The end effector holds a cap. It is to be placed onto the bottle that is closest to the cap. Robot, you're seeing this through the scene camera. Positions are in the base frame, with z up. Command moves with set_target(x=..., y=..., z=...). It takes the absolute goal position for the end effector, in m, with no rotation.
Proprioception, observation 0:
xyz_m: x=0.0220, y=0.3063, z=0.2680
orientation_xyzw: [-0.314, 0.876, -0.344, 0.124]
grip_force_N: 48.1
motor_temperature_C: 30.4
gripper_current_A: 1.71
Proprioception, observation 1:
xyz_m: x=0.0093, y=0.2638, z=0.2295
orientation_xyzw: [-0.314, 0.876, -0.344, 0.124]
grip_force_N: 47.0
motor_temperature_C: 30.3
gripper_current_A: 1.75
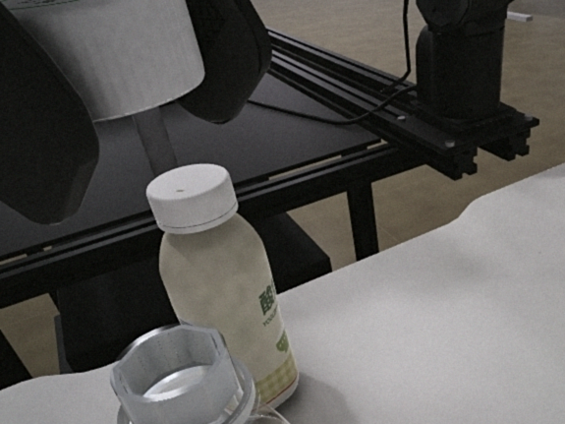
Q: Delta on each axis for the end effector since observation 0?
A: x=-0.0127, y=-0.0425, z=-0.0385

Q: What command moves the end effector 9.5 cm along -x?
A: set_target(x=-0.0857, y=0.2638, z=0.2295)
